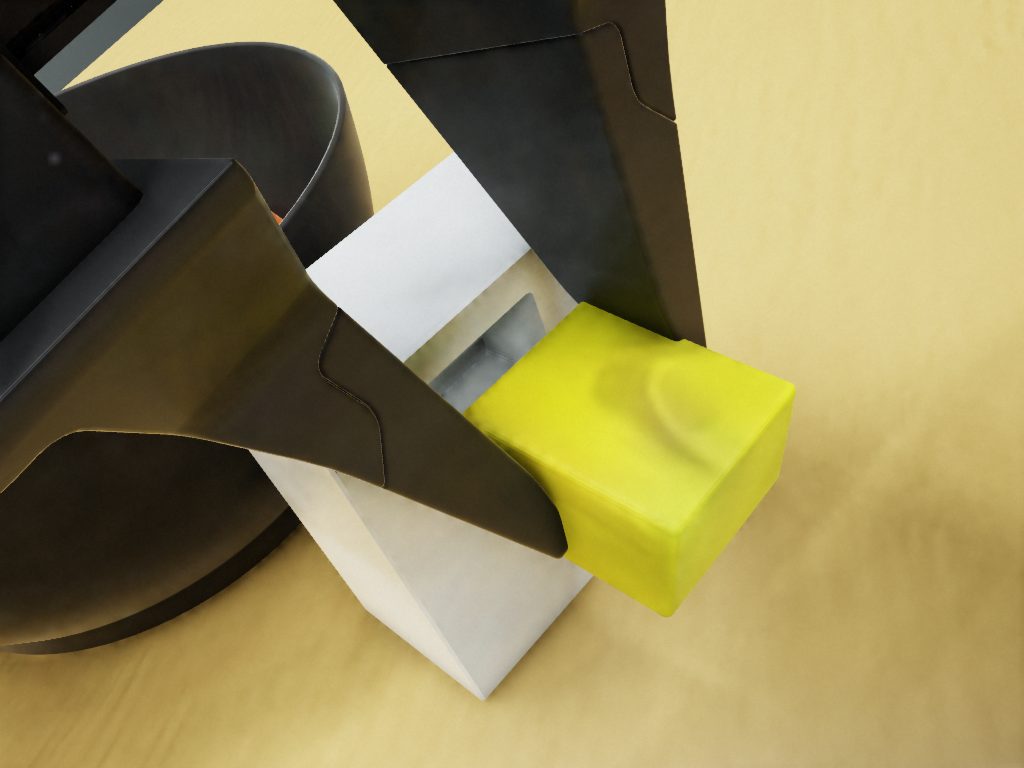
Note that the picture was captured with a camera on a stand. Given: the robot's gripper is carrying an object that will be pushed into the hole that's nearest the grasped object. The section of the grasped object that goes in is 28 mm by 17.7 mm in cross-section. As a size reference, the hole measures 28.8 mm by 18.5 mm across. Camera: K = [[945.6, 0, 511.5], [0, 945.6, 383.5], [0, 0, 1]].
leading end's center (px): (528, 396)
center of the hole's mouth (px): (485, 397)
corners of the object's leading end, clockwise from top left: (450, 413), (585, 292), (591, 382), (469, 502)
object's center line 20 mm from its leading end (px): (650, 459)
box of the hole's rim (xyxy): [391, 289, 565, 504]
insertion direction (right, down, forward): [-0.68, -0.29, 0.67]
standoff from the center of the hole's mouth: 10.2 mm
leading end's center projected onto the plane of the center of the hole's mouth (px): (479, 375)
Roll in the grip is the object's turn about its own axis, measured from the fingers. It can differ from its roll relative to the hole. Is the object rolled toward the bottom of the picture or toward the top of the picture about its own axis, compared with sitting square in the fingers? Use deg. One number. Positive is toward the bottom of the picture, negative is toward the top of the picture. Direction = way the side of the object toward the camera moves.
-16
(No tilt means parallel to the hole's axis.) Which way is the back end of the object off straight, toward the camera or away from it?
Away from the camera, by 11°.
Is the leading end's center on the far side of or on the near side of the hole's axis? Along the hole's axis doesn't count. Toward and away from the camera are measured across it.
near side
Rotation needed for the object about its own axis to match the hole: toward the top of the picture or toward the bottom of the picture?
down
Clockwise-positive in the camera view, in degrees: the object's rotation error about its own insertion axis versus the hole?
6°
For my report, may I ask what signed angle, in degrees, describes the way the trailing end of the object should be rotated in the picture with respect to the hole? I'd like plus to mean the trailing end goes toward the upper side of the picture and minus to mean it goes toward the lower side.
+3°
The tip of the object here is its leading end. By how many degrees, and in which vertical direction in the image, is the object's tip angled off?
3° up
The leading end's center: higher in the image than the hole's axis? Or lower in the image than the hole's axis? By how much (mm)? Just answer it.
2.5 mm higher
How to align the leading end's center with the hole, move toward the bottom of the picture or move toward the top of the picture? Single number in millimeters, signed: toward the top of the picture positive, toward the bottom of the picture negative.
-2.5
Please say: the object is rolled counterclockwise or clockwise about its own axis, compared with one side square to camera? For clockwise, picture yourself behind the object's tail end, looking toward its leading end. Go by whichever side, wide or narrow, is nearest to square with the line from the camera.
clockwise
